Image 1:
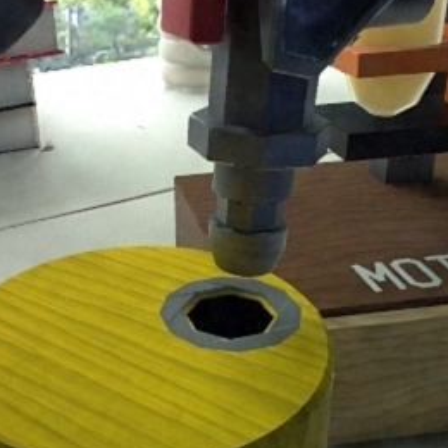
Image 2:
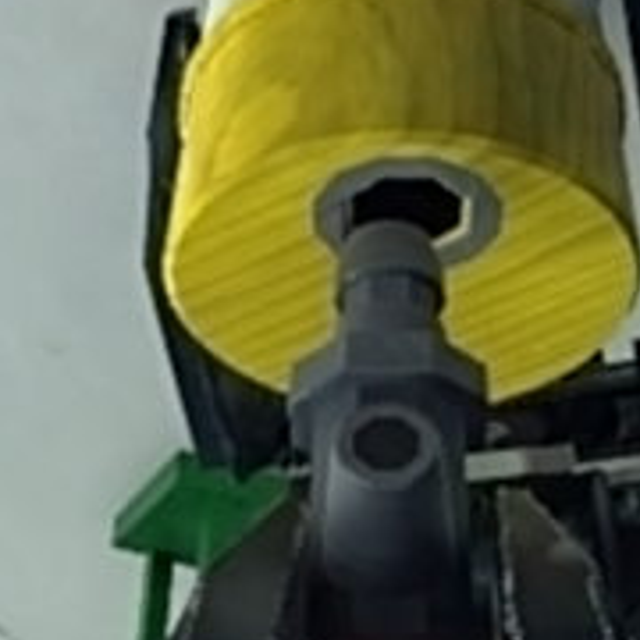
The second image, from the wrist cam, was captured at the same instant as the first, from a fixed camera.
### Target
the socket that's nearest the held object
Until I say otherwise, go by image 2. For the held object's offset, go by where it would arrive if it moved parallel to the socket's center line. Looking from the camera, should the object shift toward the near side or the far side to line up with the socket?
Far side

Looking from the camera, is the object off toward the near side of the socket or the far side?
Near side

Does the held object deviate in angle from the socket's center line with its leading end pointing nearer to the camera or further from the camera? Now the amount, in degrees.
further, 5°

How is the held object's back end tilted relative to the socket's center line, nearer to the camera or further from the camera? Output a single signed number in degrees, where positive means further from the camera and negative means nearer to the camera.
-5

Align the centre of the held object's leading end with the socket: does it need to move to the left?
no

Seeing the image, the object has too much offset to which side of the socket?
The left
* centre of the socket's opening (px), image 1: (230, 310)
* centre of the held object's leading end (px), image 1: (243, 264)
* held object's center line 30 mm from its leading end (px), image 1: (264, 75)
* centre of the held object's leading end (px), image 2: (389, 248)
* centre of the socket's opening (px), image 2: (407, 218)
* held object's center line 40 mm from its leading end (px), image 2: (389, 570)
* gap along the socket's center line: 0.0069 m
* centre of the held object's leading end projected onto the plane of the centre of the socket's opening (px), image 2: (389, 200)
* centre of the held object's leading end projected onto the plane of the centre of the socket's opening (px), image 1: (242, 301)
